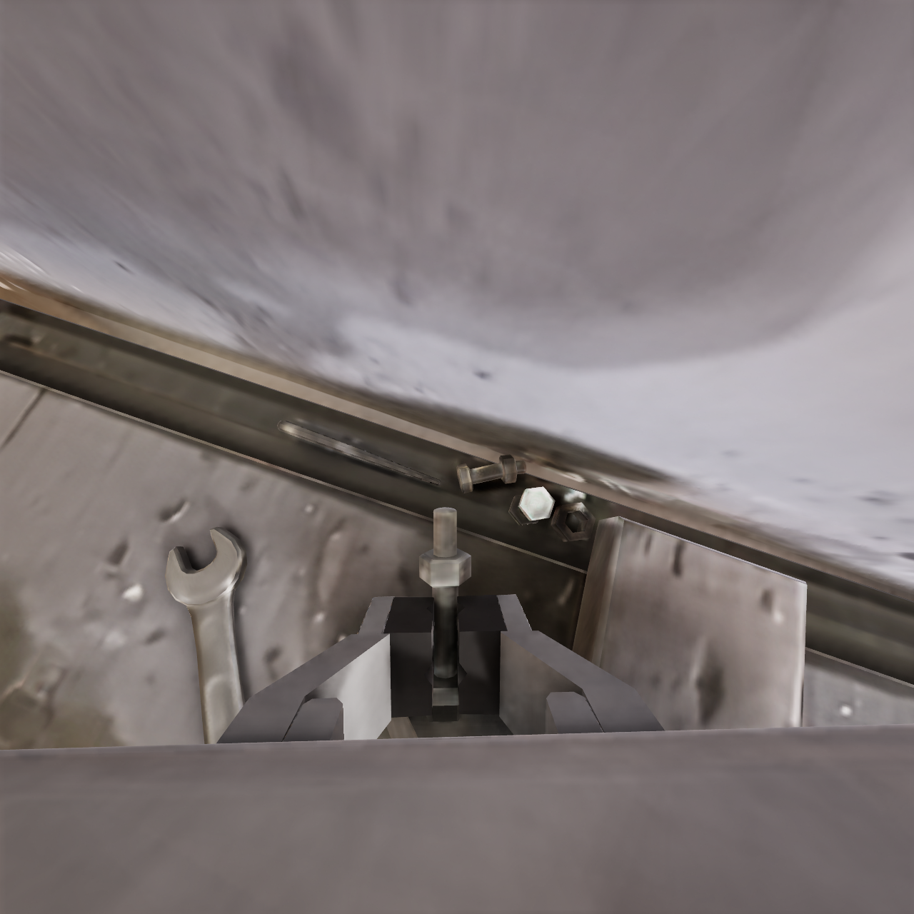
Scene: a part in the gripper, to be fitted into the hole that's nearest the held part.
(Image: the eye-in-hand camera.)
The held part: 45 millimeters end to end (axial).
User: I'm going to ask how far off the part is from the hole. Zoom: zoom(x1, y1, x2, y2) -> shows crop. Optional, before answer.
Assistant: zoom(300, 480, 600, 780)
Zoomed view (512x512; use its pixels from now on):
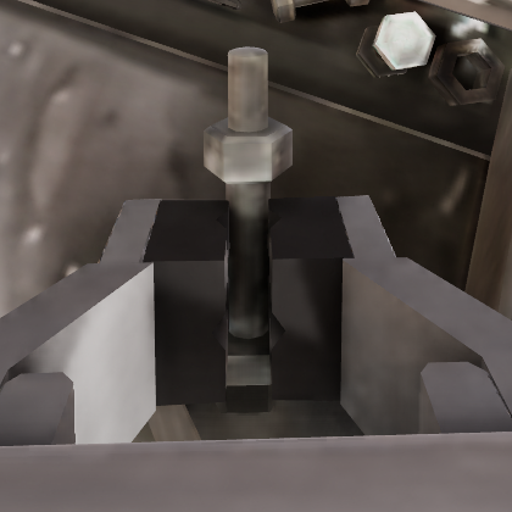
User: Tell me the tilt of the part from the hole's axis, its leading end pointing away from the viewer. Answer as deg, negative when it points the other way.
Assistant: -11
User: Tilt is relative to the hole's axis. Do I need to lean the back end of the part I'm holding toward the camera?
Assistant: Yes.
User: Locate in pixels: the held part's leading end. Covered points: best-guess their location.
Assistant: [248, 360]
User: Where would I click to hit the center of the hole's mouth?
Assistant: [246, 373]
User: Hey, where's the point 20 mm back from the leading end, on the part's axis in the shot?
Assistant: [248, 222]
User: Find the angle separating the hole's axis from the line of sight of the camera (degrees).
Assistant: 42
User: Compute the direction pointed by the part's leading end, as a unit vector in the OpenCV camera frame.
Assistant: [0.00, 1.00, 0.03]
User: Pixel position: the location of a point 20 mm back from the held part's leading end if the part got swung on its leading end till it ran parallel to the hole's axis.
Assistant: [248, 238]
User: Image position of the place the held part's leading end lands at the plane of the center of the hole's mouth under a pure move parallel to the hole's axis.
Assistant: [248, 375]
